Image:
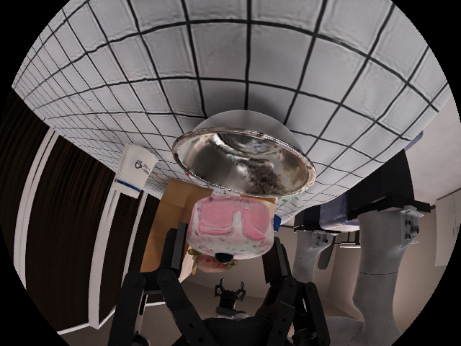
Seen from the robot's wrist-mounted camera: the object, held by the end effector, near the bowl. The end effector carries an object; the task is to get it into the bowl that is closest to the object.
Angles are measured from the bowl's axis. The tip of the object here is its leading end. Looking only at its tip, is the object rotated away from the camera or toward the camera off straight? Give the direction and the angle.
Away from the camera, 13°
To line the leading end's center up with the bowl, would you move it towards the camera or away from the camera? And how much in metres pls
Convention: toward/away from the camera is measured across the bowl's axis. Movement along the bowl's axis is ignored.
Unclear from this view: somewhere between 0.009 m towards and 0.002 m away. A closer look or another angle would help.
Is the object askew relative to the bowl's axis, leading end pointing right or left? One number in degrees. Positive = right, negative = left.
-8
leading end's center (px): (232, 211)
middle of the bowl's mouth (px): (241, 175)
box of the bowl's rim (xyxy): [176, 133, 311, 196]
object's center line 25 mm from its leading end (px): (230, 239)
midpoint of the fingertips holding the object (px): (228, 236)
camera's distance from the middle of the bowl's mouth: 15.1 cm
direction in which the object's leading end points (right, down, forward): [0.08, -0.82, 0.57]
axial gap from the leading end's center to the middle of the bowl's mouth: 0.034 m
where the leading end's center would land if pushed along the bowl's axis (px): (240, 175)
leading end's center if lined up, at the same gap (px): (233, 211)
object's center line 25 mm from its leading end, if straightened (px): (226, 239)
